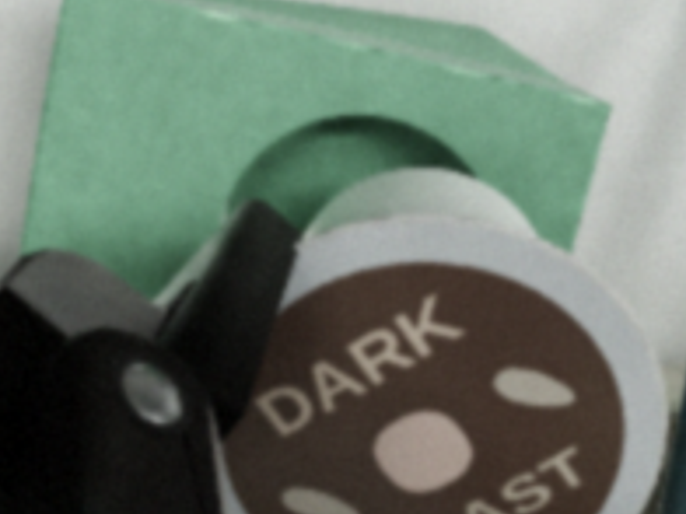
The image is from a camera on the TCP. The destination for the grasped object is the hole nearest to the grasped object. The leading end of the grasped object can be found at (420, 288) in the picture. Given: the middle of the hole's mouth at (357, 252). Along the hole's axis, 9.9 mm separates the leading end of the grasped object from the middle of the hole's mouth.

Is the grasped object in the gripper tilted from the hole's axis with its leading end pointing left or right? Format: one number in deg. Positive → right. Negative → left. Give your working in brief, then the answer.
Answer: Leading end at (420, 288)
30 mm back along its center line: (421, 387)
If it were straight, that would be at (445, 369)
The difference has a component of 26.8 px left
At about 8.58 px/mm, that's 26.8 / 8.58 = 3.1 mm
Its rear end leans asin(3.1 / 30) = 6° that way, so its leading end points right
Final answer: 6
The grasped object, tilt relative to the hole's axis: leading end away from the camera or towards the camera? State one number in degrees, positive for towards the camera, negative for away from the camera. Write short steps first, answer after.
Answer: Leading end at (420, 288)
30 mm back along its center line: (421, 387)
If it were straight, that would be at (445, 369)
The difference has a component of 13.4 px away from the camera
At about 7.77 px/mm, that's 13.4 / 7.77 = 1.7 mm
Its rear end leans asin(1.7 / 30) = 3° that way, so its leading end points towards the camera
Final answer: 3
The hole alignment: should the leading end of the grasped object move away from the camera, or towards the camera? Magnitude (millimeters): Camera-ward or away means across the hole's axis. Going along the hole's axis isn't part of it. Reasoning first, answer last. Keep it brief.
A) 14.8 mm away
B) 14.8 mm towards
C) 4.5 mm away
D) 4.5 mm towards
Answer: Leading end at (420, 288), hole at (357, 252)
Gap along the axis ≈ 9.9 mm
Pushed straight in, it lands at (414, 268)
Its miss has a component of 28.0 px away from the camera
Scale that way ≈ 6.23 px/mm
Offset = 28.0 / 6.23 = 4.5 mm
Final answer: D
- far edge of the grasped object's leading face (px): (444, 399)
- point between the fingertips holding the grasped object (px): (406, 414)
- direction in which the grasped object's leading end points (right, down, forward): [0.05, -0.28, 0.96]
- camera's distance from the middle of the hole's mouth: 15.4 cm
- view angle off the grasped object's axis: 23°
